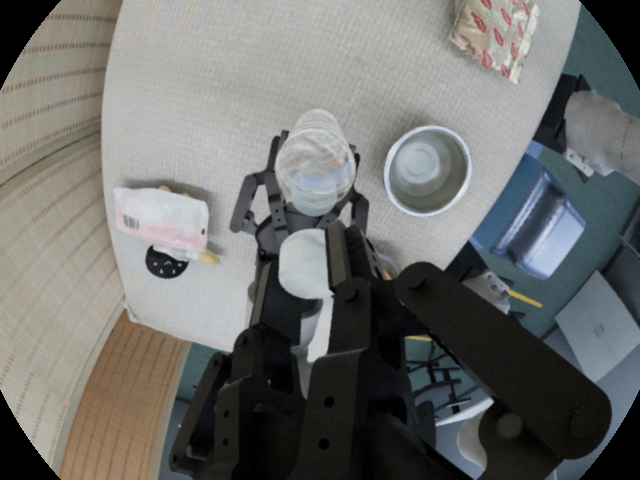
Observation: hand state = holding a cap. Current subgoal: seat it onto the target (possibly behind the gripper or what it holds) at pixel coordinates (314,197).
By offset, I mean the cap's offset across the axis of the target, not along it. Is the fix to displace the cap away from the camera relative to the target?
No
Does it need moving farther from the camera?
No.
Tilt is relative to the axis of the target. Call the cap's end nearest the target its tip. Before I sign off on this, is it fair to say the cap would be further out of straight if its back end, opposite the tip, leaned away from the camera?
Yes
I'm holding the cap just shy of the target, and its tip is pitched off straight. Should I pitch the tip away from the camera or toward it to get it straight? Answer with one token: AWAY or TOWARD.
AWAY
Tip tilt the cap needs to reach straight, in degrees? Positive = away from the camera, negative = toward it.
+4°
